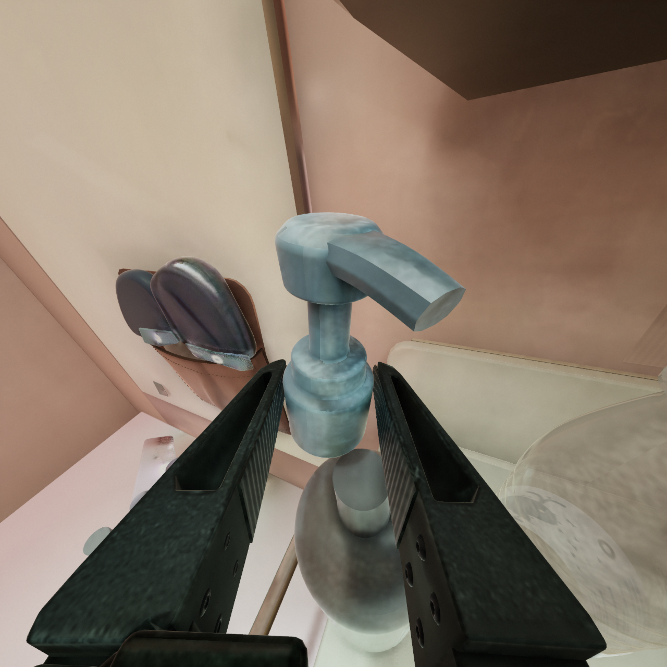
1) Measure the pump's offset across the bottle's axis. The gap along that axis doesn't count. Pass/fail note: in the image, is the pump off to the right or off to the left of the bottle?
Off to the left

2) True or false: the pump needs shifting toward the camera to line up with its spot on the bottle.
True

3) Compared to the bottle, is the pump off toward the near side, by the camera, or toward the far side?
Toward the far side, 11 mm.

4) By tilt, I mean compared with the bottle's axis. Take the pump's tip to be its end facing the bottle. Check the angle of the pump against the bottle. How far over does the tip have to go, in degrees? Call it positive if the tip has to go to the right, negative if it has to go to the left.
+7°

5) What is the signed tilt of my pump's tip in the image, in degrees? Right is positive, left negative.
-7°

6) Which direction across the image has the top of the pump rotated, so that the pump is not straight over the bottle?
Right

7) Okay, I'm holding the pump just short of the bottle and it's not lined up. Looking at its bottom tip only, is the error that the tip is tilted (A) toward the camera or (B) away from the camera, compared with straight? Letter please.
B

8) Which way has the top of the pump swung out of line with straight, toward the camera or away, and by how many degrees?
Toward the camera, 3°

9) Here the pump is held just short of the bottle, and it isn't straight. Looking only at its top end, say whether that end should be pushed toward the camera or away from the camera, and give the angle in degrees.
Away from the camera, 3°
